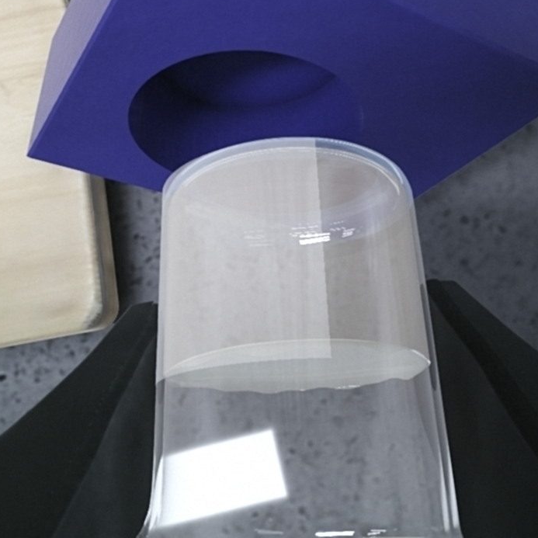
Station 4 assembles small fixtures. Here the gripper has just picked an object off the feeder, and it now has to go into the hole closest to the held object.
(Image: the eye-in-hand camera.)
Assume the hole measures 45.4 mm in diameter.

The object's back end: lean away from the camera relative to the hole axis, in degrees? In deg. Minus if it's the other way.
+8
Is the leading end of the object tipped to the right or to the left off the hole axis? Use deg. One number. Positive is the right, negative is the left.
-1
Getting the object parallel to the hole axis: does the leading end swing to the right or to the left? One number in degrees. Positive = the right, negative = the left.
+1
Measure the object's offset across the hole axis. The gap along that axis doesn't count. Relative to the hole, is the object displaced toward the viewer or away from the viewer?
Toward the viewer
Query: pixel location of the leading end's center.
(286, 181)
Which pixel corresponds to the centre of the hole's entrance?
(246, 128)
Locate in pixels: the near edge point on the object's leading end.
(290, 129)
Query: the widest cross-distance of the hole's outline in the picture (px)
235
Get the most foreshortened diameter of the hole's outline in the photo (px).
137
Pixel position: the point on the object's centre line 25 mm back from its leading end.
(294, 320)
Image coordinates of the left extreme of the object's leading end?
(175, 184)
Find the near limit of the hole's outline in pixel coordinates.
(242, 50)
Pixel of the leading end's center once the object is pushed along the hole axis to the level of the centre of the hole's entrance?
(285, 121)
